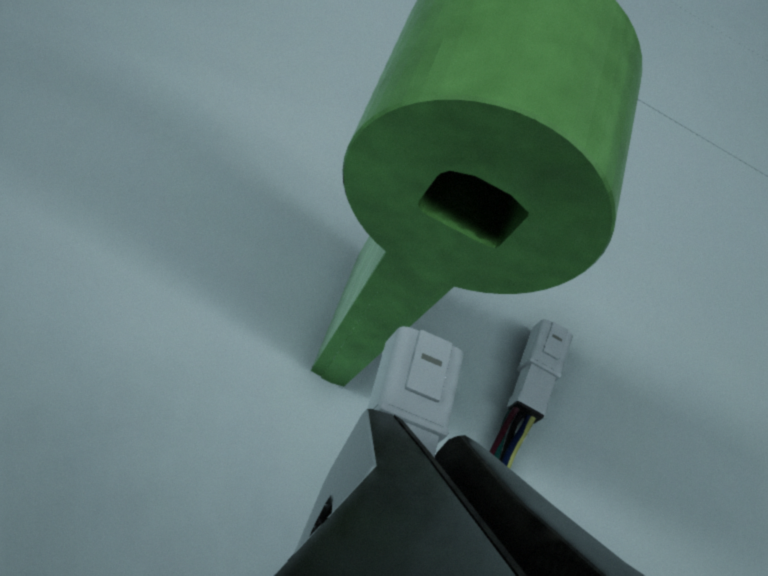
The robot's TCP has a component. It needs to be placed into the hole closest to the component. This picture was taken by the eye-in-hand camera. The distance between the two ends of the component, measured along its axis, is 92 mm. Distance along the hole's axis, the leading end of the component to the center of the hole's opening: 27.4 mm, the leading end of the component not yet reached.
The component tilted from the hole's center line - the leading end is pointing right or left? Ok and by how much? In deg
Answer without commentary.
1° left
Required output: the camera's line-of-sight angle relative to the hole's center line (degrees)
48
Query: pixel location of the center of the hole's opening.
(472, 208)
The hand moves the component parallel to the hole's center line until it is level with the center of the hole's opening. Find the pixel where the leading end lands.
(468, 215)
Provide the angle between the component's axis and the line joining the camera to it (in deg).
58
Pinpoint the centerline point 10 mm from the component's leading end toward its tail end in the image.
(408, 403)
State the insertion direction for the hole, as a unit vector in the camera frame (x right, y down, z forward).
[0.29, -0.77, 0.57]
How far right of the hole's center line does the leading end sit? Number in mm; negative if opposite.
0
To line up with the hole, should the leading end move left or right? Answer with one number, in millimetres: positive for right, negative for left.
0
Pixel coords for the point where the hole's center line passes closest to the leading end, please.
(430, 340)
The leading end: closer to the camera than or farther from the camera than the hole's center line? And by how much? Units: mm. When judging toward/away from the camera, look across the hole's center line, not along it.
2 mm farther
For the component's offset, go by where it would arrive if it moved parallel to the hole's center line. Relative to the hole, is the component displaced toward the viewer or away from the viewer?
Away from the viewer
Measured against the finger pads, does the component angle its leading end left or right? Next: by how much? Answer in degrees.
3° right
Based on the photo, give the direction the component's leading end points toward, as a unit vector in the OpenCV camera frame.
[0.27, -0.77, 0.57]
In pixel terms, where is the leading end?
(425, 346)
